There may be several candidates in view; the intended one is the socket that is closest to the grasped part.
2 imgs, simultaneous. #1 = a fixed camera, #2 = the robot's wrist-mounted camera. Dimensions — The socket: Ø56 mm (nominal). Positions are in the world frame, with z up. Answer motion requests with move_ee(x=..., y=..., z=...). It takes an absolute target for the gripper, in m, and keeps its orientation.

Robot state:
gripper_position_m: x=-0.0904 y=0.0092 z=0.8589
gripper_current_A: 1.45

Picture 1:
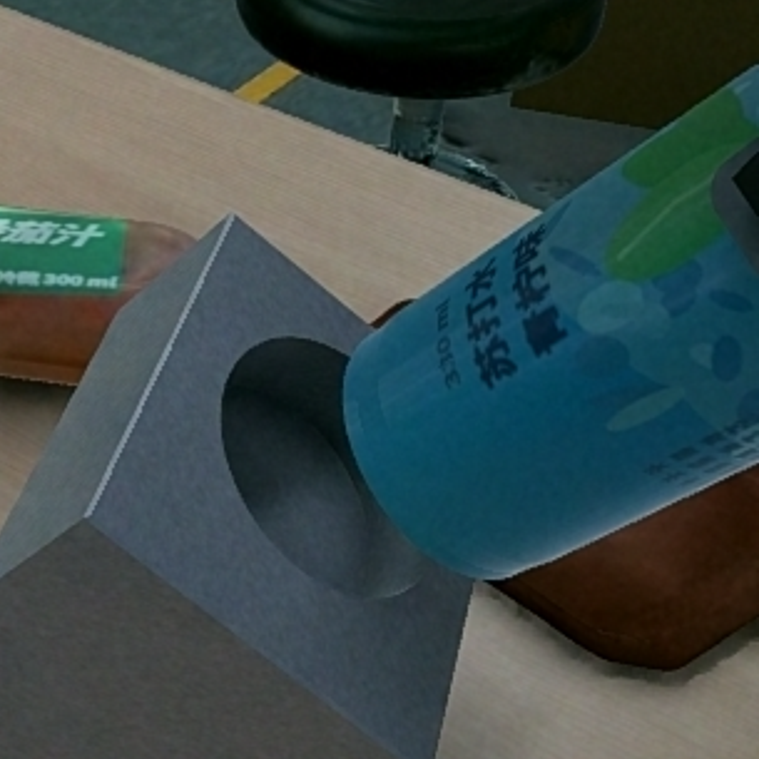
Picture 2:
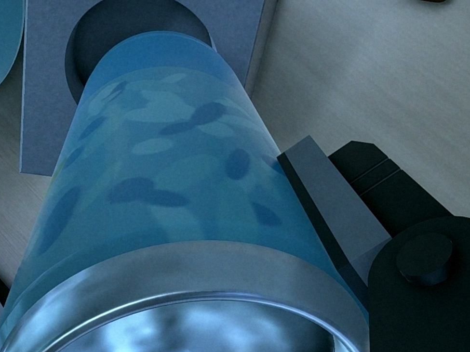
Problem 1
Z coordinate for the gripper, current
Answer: 0.8589 m
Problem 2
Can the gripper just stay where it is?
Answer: move_ee(x=-0.0904, y=0.0092, z=0.8589)
